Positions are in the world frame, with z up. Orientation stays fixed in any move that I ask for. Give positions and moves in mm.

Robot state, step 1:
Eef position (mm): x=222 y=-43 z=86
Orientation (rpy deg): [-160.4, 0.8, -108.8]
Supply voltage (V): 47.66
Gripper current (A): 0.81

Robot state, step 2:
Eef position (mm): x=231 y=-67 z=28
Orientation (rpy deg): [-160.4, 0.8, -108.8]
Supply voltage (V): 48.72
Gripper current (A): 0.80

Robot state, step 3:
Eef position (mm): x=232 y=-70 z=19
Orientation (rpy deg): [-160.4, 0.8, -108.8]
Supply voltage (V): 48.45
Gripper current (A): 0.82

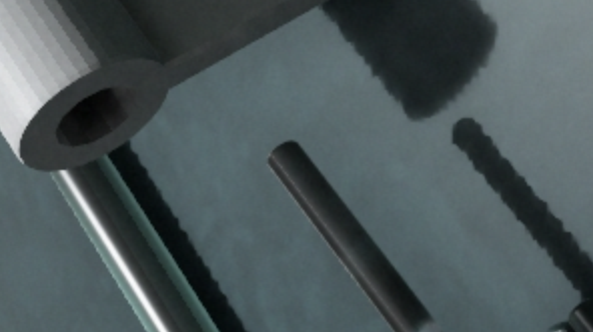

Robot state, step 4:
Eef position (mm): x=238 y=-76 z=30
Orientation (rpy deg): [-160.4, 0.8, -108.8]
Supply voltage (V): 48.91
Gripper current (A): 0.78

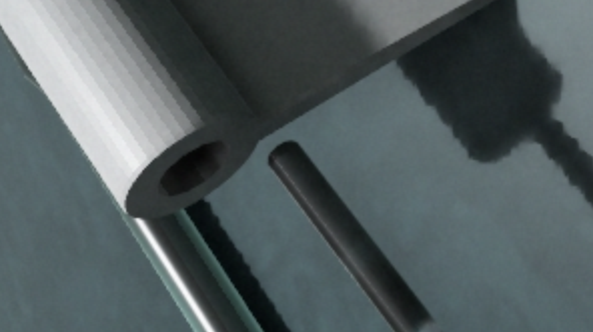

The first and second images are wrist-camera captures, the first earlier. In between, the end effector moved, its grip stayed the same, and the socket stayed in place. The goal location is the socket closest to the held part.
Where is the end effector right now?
x=238 y=-76 z=30
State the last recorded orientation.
[-160.4, 0.8, -108.8]
